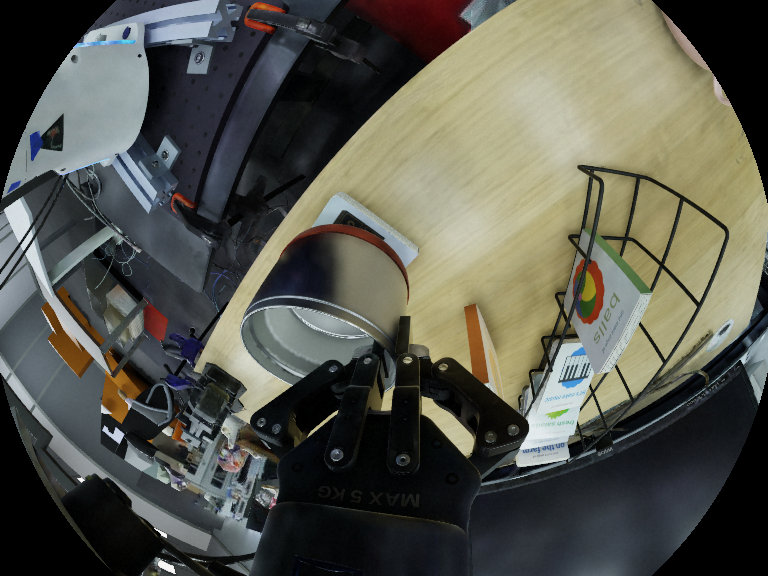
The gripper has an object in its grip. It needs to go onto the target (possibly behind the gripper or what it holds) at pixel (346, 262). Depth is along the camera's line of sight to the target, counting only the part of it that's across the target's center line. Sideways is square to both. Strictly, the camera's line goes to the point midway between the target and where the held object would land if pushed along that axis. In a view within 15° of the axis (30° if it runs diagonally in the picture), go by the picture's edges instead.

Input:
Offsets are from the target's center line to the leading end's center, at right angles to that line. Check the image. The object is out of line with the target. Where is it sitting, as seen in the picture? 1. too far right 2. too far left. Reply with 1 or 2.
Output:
1
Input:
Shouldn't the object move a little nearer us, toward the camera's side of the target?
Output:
Yes
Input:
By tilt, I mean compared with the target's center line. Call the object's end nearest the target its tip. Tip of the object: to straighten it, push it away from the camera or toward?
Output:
Away
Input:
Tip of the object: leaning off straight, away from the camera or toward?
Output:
Toward
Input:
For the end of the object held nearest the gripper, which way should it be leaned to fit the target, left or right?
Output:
left
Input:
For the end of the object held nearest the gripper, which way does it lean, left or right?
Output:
right
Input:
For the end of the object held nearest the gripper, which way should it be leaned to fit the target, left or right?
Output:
left
